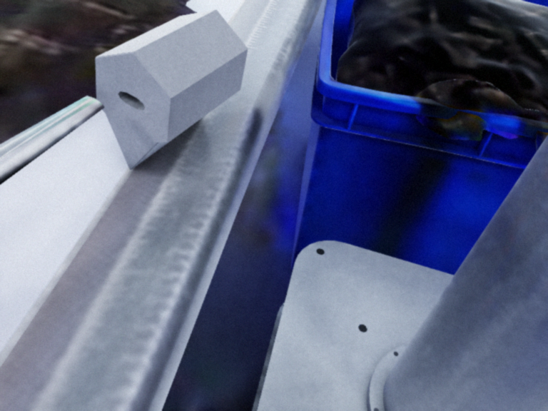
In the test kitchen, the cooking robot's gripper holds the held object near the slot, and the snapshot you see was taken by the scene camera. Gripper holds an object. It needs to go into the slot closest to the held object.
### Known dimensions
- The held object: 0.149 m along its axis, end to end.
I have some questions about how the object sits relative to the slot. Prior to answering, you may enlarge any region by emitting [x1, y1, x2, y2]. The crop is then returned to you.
[20, 20, 200, 200]
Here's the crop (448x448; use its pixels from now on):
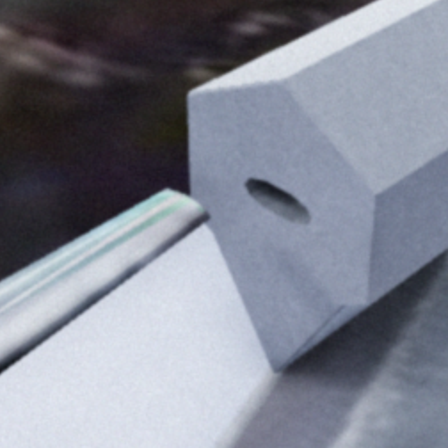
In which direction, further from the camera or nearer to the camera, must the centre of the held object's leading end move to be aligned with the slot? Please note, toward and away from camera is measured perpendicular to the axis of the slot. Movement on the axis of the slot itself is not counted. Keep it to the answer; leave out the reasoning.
Nearer
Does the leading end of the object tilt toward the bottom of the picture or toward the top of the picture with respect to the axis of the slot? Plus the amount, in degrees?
3° up
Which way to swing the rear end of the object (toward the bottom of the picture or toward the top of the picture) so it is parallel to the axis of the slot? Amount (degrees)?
3° up
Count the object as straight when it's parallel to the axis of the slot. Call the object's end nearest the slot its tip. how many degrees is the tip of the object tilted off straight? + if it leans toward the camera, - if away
+2°
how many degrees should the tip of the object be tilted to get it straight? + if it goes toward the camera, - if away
-2°
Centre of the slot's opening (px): (278, 201)
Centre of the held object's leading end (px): (191, 201)
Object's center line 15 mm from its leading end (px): (102, 258)
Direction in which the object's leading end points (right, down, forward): [0.49, -0.58, 0.65]
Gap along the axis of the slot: 7 mm
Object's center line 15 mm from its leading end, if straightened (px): (100, 252)
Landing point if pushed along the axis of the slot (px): (231, 178)
